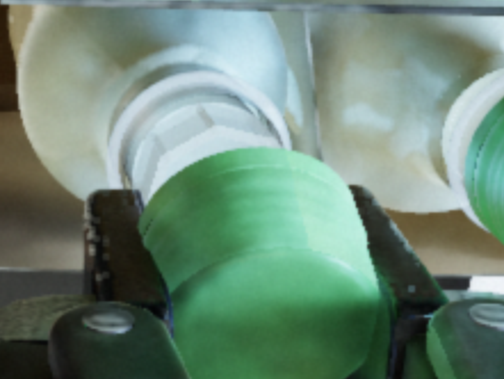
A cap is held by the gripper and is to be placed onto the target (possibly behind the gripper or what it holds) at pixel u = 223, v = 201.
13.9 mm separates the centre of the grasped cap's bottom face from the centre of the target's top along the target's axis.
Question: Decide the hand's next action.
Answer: Tilt the cap's tail end 22° toward the top of the picture, pivoting on its leading end. Then push it straight on.
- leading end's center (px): (245,232)
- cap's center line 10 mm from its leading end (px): (257,289)
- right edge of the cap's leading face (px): (354,233)
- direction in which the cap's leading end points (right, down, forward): [0.03, -0.66, 0.75]
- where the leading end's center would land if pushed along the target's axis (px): (223,198)
